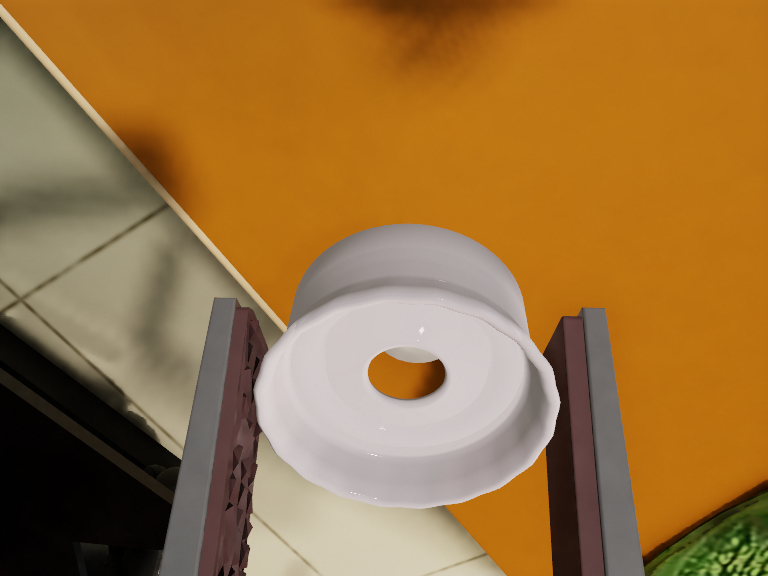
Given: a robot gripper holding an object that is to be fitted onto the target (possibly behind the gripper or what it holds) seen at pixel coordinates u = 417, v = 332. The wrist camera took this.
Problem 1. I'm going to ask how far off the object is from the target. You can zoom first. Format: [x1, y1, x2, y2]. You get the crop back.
[260, 180, 570, 490]
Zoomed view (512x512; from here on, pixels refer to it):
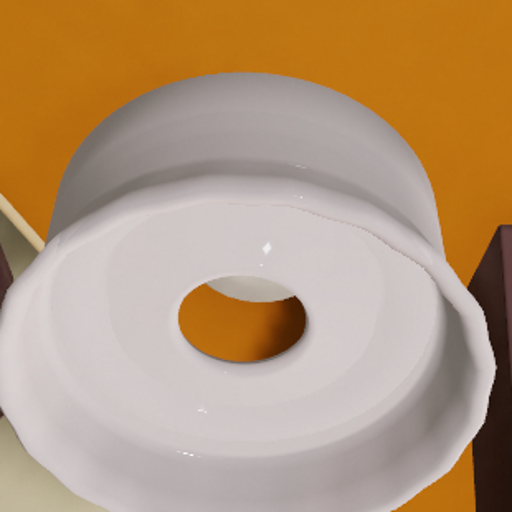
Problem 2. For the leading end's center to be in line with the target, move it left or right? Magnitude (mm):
right, 2 mm
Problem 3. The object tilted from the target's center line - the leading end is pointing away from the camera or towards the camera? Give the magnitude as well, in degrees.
towards, 3°
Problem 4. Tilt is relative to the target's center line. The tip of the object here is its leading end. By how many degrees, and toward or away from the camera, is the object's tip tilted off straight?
3 degrees, toward the camera.
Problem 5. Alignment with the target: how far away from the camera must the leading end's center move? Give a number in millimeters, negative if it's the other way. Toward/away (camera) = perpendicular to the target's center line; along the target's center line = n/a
3
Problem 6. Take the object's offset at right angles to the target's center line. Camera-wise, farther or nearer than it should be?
Nearer
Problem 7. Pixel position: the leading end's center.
(244, 233)
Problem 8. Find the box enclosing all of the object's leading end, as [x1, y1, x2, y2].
[55, 70, 437, 368]
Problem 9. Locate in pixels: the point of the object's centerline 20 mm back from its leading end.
(240, 364)
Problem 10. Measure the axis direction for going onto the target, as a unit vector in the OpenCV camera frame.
[0.05, -0.55, 0.83]
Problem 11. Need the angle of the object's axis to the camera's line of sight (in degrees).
39°
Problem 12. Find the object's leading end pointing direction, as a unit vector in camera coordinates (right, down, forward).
[0.05, -0.59, 0.80]
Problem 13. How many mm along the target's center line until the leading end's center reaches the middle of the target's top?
1 mm
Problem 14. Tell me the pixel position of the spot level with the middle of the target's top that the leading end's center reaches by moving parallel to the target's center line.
(244, 226)
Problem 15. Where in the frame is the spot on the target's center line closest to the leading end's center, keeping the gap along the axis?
(259, 258)
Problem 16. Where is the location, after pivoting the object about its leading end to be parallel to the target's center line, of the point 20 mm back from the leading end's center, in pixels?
(239, 356)
